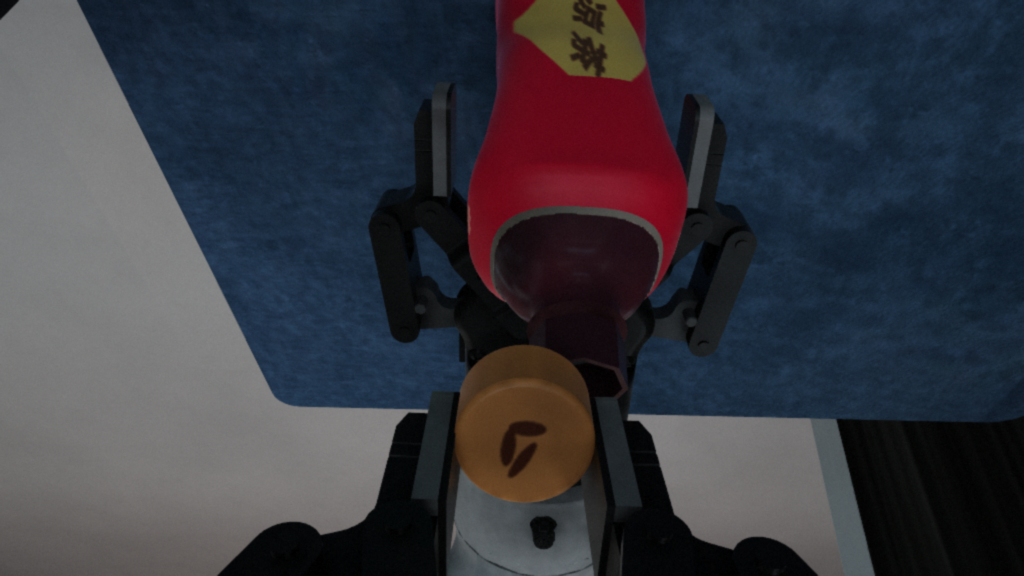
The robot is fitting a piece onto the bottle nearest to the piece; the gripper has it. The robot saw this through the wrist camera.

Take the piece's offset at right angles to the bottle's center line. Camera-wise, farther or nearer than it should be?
Nearer

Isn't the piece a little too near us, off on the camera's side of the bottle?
Yes

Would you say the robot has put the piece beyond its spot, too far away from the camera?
No

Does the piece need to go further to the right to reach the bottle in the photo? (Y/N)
Y

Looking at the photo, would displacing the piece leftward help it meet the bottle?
No

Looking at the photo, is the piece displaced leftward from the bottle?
Yes

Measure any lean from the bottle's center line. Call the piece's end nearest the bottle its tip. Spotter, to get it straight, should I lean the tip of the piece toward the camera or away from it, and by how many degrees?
Toward the camera, 30°

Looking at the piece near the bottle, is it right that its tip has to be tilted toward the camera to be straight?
Yes

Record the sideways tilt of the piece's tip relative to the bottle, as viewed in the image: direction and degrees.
Left, 2°

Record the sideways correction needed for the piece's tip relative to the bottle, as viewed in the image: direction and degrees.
Right, 2°
